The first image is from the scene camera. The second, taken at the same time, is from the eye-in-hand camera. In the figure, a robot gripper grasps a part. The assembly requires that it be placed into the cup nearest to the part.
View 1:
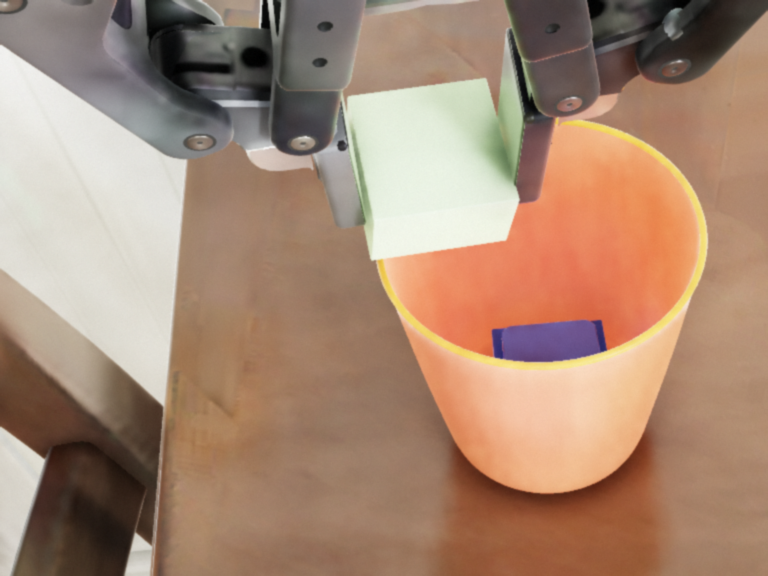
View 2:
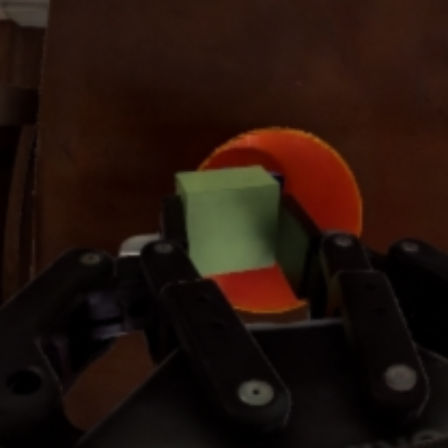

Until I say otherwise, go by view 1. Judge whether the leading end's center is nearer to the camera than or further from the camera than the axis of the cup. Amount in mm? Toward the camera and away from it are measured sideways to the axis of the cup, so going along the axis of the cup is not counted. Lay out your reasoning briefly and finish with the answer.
View 1: leading end at (425, 190), cup at (537, 231)
View 2: leading end at (218, 209), cup at (274, 223)
Let g be the gap along the axis, d the offset away from view 1's camera, and s the offset to the right in view 1
s ≈ -24.8 mm
In view 1 it looks 11.0 mm out along the axis: 0.64 g + 0.76 d + 0.06 s = 11.0
In view 2 it looks -19.0 mm out along the axis: 0.3 g - 0.54 d + 0.79 s = -19.0
Solving: g = 12.5 mm, d = 5.9 mm
=> Further, 5.9 mm
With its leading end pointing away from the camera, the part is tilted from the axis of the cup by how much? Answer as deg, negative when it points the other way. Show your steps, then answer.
Leading end at (425, 190)
10 mm back along its center line: (428, 168)
If it were straight, that would be at (419, 160)
The difference has a component of 7.4 px nearer to the camera
At about 3.22 px/mm, that's 7.4 / 3.22 = 2.3 mm
Its back end leans asin(2.3 / 10) = 13° that way, so its leading end points further from the camera
=> 13
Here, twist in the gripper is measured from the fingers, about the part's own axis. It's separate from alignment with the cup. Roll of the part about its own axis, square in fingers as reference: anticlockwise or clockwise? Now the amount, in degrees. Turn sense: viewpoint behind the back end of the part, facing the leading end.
Anticlockwise, 4 deg
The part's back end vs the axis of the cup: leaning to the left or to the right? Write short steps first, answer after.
Leading end at (425, 190)
10 mm back along its center line: (428, 168)
If it were straight, that would be at (419, 160)
The difference has a component of 8.1 px to the right
At about 4.47 px/mm, that's 8.1 / 4.47 = 1.8 mm
Its back end leans asin(1.8 / 10) = 10° that way, so its leading end points to the left
=> Right
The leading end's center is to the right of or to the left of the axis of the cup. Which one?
Left
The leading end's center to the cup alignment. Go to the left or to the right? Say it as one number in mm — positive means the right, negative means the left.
24.8
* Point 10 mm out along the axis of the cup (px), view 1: (535, 203)
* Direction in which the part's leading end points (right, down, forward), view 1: [-0.05, 0.42, 0.91]
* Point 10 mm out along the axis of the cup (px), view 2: (280, 228)
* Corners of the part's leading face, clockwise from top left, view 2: (175, 172), (260, 165), (257, 242), (177, 252)
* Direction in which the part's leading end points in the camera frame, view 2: [-0.15, -0.26, 0.95]
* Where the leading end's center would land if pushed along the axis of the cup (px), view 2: (214, 204)
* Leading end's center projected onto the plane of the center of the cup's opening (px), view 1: (431, 225)
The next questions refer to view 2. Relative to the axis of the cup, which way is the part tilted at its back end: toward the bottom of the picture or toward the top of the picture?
Down
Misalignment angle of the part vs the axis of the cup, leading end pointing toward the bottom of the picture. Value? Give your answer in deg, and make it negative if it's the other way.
-14
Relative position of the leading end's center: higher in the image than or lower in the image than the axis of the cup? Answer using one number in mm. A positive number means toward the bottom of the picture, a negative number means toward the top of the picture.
-8.1
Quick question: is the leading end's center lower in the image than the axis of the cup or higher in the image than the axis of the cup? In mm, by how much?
Higher, 8.1 mm
